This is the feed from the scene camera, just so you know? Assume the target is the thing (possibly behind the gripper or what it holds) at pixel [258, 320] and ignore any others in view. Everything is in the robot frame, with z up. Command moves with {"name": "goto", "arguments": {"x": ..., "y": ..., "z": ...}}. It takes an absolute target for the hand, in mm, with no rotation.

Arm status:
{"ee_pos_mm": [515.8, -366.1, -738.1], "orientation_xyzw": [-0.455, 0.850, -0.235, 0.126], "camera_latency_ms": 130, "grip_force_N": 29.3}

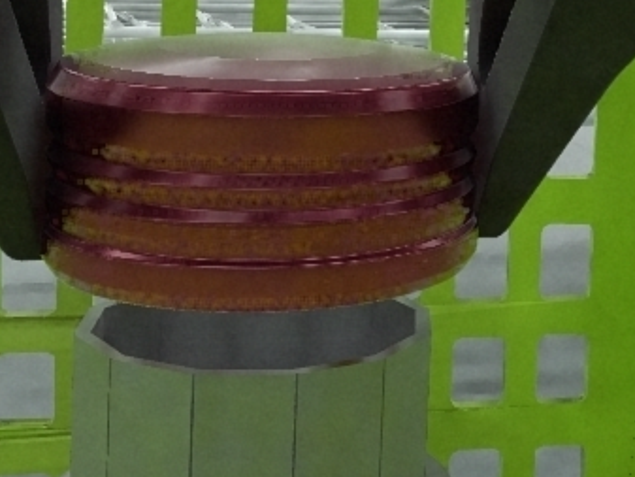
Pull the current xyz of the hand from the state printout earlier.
[515.8, -366.1, -738.1]

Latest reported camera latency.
130 ms

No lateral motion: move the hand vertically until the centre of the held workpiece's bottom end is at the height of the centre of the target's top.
{"name": "goto", "arguments": {"x": 515.8, "y": -366.1, "z": -745.2}}
